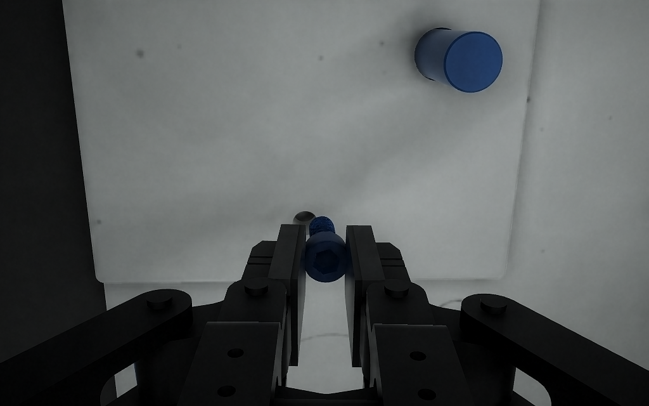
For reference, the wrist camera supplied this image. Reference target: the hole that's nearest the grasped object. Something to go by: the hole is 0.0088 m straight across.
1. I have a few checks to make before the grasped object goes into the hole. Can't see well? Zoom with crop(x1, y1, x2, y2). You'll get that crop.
crop(270, 160, 390, 280)
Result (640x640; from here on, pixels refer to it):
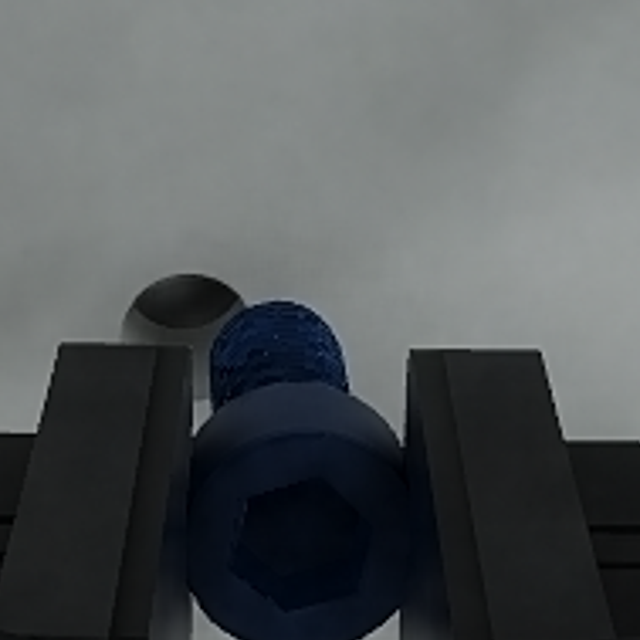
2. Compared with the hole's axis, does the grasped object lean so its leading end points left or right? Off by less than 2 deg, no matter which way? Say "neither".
neither
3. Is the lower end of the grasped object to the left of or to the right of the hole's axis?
Right
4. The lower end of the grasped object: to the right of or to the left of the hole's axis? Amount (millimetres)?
Right, 5 mm
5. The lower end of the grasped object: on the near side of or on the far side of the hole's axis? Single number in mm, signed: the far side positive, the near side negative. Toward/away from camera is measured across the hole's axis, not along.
-5
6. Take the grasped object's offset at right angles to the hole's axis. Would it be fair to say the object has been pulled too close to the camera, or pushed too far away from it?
pulled
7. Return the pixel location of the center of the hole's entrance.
[188, 339]
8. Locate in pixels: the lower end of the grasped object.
[276, 364]
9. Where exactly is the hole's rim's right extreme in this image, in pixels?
[254, 331]
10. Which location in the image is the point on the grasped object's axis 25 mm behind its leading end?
[298, 528]
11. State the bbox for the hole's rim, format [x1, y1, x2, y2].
[121, 276, 254, 400]
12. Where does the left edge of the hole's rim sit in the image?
[121, 346]
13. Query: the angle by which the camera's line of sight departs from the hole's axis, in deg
20 deg
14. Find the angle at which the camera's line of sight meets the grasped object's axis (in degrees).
20 deg
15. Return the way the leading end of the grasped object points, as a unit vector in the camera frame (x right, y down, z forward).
[-0.05, -0.30, 0.95]
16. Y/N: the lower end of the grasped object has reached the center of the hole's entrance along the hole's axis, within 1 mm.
No
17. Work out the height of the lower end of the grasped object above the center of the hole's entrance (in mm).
19 mm
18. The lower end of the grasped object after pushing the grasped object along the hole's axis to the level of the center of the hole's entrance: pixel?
[261, 265]
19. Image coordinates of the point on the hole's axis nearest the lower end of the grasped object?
[195, 444]
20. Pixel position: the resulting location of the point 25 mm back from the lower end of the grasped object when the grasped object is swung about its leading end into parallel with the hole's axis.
[300, 532]
